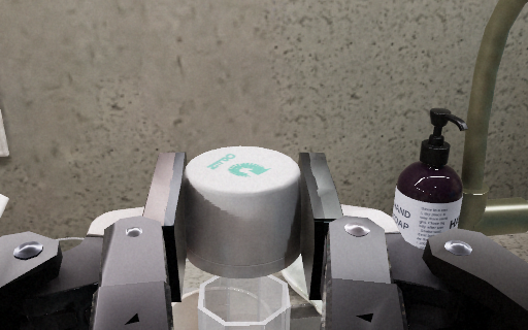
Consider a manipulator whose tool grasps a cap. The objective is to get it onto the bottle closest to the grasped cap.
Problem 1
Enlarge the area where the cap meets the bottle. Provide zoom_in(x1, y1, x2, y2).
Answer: zoom_in(120, 100, 350, 330)
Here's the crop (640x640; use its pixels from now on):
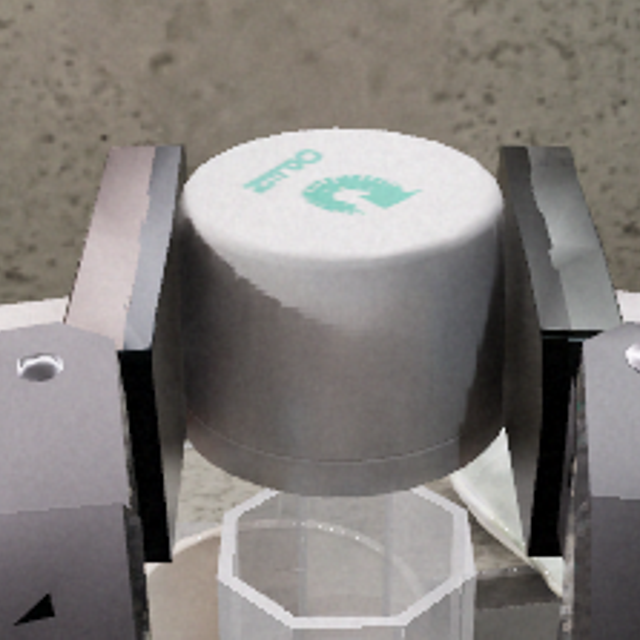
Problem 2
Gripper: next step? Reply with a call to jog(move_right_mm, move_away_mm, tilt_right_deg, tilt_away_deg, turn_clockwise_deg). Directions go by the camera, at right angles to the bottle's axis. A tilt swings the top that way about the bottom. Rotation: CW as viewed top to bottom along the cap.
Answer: jog(0.3, -2.5, 0, 1, 0)
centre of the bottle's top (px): (346, 543)
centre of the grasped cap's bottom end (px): (342, 400)
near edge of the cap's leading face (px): (342, 501)
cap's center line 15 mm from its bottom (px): (342, 265)
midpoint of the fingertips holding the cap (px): (342, 231)
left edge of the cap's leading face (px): (176, 401)
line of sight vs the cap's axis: 57.1 degrees
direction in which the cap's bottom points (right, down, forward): [-0.01, 0.91, 0.42]
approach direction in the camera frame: [-0.01, 0.91, 0.40]
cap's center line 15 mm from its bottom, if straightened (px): (342, 264)
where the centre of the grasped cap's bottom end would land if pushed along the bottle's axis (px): (343, 528)
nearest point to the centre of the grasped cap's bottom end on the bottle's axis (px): (346, 413)
